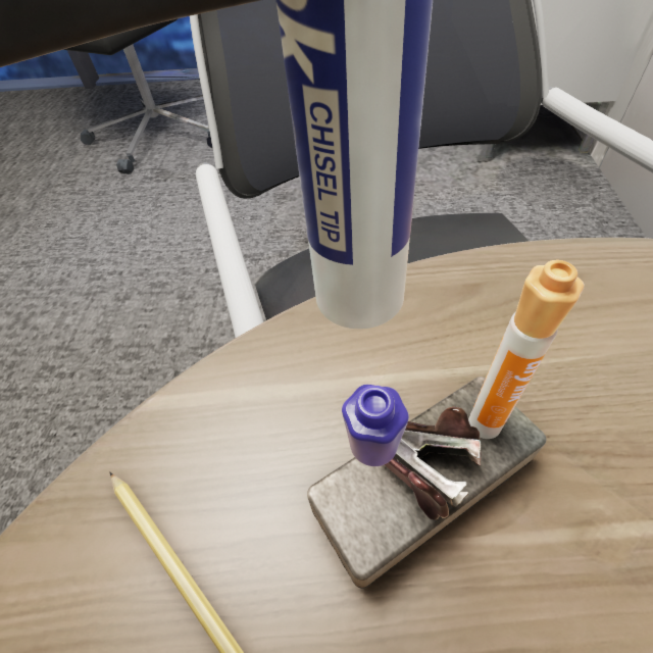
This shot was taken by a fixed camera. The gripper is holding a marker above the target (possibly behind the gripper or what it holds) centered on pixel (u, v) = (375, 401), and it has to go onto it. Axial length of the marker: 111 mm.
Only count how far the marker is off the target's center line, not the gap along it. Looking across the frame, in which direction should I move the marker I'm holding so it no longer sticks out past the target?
To the right.

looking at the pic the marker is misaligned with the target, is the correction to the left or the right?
to the right

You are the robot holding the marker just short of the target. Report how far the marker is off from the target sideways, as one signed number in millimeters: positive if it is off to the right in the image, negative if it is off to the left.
-4 mm
